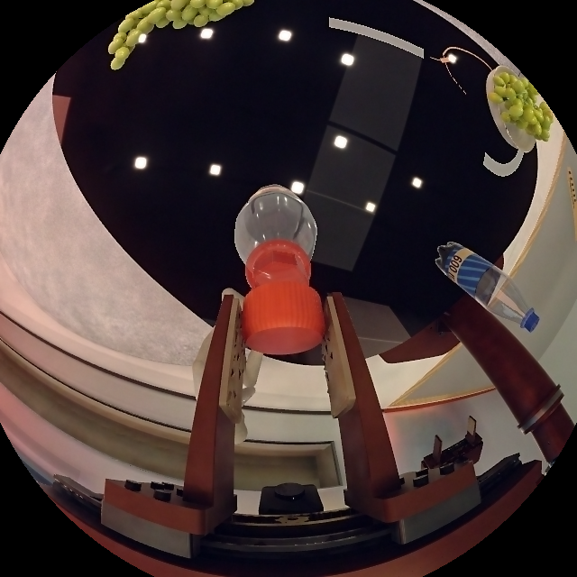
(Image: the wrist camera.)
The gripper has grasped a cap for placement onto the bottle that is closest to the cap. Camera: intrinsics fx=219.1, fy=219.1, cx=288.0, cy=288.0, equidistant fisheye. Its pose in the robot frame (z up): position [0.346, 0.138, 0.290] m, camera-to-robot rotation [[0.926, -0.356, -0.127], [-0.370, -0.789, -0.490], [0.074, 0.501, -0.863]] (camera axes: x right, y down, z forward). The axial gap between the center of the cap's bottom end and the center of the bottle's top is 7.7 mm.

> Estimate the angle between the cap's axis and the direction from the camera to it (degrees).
59

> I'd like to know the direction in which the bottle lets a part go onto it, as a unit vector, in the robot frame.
[0.00, 0.00, -1.00]

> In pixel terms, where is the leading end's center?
(281, 304)

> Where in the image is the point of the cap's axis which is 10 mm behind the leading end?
(283, 327)

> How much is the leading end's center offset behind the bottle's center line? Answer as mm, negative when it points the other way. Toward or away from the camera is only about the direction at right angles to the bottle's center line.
2.8

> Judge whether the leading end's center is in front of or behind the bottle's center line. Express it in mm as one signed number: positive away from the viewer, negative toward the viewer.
2.8

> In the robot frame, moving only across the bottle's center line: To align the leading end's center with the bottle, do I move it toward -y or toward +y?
+y

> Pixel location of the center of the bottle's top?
(279, 288)

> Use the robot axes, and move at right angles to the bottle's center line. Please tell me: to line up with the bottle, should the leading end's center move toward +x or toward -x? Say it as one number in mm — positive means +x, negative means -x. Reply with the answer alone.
0.5

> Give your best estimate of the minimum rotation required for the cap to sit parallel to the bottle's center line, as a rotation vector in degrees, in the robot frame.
[-23, 9, 0]

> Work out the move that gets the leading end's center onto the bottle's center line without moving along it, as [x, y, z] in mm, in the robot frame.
[0.5, 2.8, 0.0]

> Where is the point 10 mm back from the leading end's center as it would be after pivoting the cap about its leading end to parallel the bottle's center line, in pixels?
(283, 320)

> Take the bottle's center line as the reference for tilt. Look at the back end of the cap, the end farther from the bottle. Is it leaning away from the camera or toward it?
Away

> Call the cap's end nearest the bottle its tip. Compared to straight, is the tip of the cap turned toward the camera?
Yes
